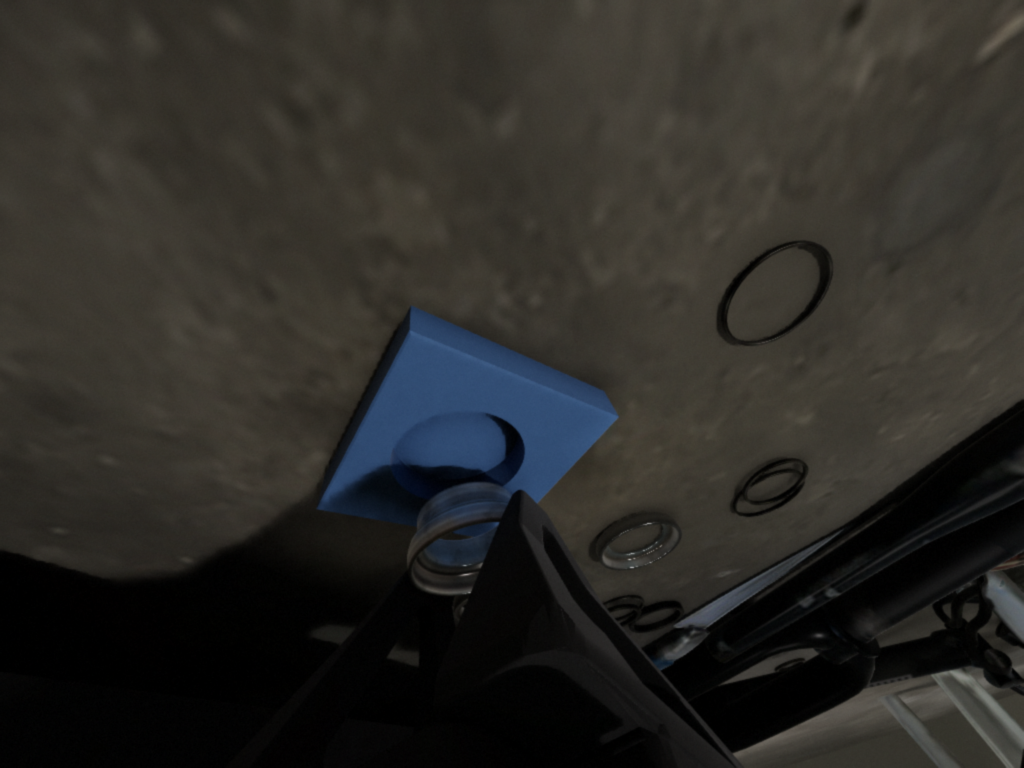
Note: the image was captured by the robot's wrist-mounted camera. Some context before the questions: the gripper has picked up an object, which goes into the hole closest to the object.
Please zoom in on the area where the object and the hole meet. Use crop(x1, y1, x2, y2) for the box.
crop(340, 370, 580, 610)
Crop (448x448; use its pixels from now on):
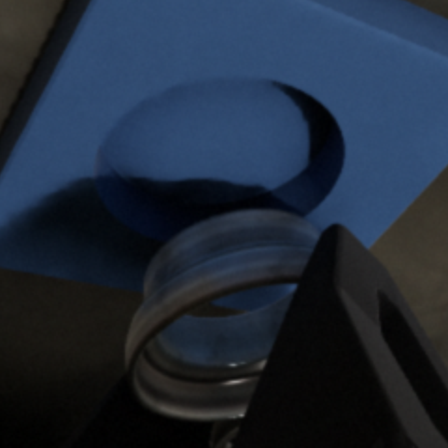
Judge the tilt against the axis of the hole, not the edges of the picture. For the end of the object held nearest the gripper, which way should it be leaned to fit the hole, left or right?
left
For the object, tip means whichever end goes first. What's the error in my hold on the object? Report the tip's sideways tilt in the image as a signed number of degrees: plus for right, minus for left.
-5°
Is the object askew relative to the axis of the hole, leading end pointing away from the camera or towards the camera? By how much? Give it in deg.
0 degrees
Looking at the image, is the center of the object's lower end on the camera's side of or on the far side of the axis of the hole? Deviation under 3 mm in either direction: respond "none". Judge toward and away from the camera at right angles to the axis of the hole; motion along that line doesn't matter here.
Far side
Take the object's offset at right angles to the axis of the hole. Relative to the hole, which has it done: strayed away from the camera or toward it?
away
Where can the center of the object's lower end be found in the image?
(236, 268)
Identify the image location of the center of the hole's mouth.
(223, 169)
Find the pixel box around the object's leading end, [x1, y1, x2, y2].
[143, 206, 324, 321]
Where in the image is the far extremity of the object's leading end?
(241, 317)
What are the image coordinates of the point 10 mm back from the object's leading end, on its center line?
(246, 316)
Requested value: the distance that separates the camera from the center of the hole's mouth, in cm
13.4 cm
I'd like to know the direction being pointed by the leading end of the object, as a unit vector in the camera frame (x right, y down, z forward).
[-0.26, -0.59, 0.76]
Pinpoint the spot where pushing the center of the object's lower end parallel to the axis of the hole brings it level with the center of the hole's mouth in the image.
(232, 229)
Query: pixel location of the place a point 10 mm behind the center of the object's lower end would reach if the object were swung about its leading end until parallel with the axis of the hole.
(241, 317)
